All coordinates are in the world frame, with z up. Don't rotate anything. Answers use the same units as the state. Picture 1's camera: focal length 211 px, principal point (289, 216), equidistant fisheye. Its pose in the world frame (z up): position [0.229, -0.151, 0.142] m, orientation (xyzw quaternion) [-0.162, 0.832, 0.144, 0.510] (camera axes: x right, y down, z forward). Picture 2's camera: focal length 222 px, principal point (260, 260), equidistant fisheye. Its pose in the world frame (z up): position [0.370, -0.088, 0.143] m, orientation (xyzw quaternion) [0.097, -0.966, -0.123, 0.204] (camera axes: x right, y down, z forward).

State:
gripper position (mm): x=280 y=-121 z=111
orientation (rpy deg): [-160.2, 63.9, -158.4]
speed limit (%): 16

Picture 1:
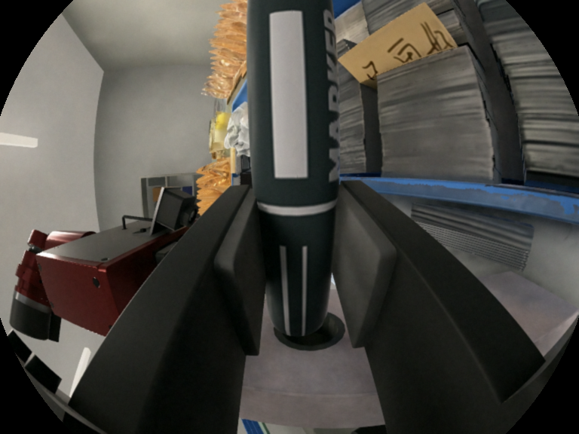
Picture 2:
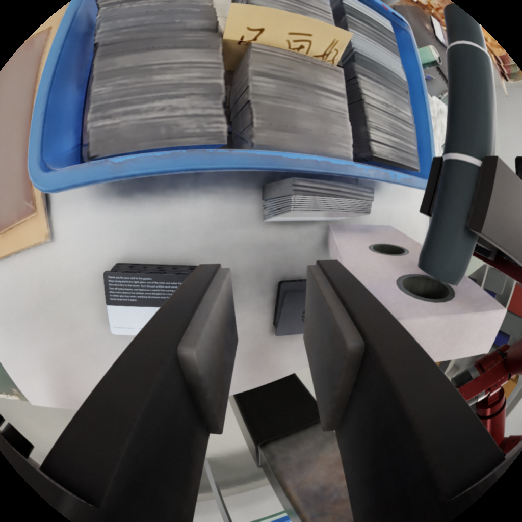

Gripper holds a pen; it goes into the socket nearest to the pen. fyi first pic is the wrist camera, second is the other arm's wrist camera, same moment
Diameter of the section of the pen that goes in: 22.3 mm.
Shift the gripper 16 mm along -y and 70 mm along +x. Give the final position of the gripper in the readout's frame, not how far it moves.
x=350 y=-137 z=111
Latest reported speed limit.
16%
